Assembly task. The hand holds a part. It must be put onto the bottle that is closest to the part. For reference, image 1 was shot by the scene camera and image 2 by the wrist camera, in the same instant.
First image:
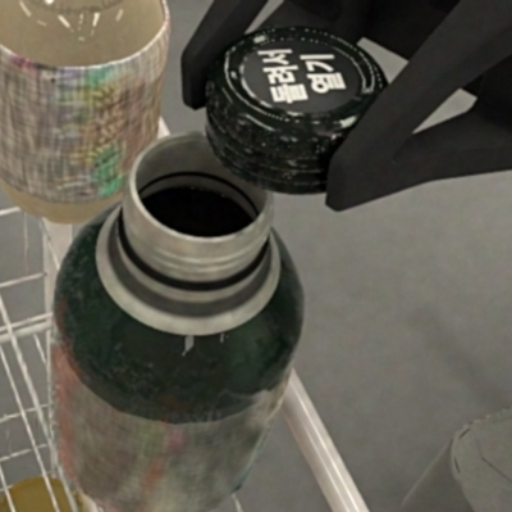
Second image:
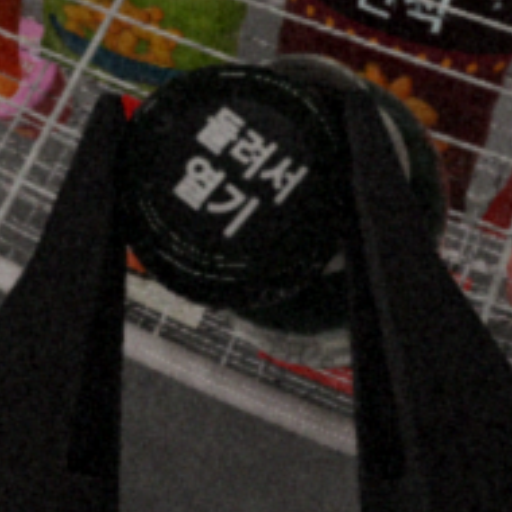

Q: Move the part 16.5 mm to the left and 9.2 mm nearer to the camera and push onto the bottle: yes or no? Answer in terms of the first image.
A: No. Tilt the part's top 6° to the right and 4° nearer to the camera, pivoting on its bottom. Then make that move, and slide it straight on.
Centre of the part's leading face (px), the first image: (292, 134)
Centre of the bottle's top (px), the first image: (202, 183)
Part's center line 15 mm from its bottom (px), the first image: (300, 79)
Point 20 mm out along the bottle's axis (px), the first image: (214, 119)
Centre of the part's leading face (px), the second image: (234, 199)
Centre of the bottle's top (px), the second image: (295, 129)
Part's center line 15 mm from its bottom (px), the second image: (233, 173)
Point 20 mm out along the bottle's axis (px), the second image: (286, 88)
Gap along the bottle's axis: 12.2 mm
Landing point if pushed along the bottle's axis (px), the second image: (243, 216)
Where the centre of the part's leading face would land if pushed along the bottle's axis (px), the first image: (281, 171)
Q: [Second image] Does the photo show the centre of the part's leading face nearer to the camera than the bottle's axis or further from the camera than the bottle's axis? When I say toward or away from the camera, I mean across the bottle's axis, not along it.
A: Nearer
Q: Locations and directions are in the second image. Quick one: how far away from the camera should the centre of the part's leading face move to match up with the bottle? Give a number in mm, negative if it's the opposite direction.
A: 12.6
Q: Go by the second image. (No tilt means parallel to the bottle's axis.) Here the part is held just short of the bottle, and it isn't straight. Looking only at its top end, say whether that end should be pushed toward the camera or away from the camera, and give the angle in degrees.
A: Away from the camera, 3°
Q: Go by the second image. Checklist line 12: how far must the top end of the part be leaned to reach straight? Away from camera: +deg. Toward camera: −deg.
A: 3°
